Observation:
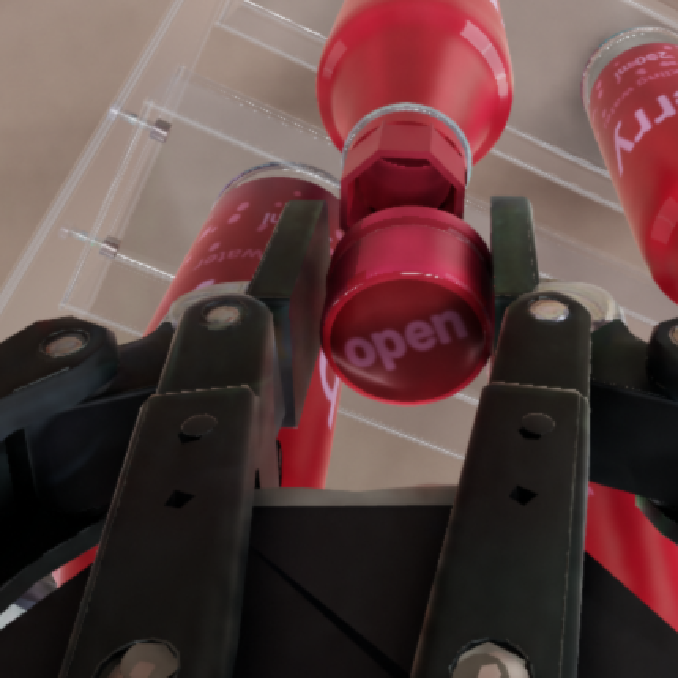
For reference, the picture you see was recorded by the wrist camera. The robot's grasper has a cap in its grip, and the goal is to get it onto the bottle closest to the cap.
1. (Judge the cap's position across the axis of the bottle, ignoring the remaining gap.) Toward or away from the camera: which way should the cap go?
Toward the camera
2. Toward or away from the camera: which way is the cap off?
Away from the camera
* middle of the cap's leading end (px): (412, 277)
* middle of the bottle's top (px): (401, 207)
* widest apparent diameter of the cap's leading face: 166 px
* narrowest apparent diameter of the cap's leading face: 137 px
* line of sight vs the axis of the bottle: 27.1 deg
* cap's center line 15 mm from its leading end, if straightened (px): (408, 326)
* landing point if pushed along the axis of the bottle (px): (414, 251)
